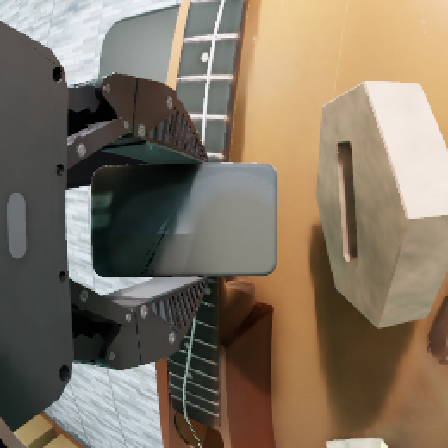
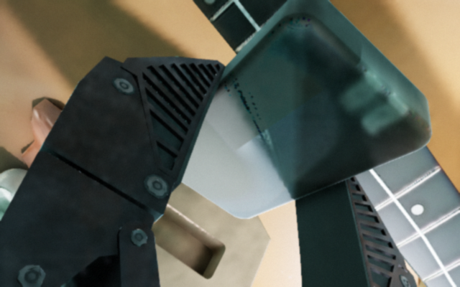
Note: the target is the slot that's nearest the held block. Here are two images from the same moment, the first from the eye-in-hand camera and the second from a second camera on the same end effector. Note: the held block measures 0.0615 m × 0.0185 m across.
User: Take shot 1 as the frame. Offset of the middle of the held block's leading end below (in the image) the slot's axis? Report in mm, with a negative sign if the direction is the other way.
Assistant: 4.5
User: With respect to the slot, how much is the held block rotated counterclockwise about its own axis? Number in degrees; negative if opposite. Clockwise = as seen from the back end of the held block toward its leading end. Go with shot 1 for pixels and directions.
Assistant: 7.0
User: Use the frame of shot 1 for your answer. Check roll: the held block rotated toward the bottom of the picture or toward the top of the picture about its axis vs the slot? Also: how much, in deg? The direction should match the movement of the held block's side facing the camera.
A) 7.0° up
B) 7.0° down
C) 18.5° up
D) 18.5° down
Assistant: A
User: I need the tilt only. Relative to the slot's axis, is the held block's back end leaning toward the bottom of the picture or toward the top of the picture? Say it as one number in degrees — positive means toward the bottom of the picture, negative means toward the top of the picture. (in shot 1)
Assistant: -7.0
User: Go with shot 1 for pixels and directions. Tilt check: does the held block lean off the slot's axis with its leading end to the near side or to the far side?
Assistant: Near side
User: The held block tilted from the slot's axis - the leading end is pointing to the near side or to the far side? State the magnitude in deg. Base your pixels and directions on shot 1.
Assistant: Near side, 2.7°
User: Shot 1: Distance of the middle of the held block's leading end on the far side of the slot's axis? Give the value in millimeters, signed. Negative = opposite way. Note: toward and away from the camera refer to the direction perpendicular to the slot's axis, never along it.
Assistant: 18.8
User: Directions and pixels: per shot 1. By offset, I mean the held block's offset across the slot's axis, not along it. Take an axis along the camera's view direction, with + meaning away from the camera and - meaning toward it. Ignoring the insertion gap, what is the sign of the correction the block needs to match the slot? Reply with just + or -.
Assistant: -
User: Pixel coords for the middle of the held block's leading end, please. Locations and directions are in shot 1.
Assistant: (276, 219)
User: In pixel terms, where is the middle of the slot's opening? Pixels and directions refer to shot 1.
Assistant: (347, 203)
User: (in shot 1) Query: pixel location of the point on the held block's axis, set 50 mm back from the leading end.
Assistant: (187, 220)
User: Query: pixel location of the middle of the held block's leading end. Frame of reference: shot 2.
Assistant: (202, 179)
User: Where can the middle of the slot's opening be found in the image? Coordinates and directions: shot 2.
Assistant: (173, 231)
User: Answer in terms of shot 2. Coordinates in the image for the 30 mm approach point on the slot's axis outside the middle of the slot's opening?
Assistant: (191, 217)
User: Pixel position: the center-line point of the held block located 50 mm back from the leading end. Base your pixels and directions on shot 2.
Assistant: (261, 140)
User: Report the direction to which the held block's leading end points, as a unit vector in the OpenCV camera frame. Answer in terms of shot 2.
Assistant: [-0.55, 0.41, 0.73]
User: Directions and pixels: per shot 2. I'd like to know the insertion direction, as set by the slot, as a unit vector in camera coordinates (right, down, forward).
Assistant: [-0.44, 0.44, 0.78]
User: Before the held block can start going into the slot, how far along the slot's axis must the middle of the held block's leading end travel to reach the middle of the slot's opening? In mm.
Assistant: 35.9 mm
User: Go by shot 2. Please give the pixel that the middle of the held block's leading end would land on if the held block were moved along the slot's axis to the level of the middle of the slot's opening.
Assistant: (180, 200)
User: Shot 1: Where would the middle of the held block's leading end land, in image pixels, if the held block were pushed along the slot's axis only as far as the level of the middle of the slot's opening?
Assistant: (337, 212)
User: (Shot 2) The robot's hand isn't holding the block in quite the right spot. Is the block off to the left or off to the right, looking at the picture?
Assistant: It's off to the right.
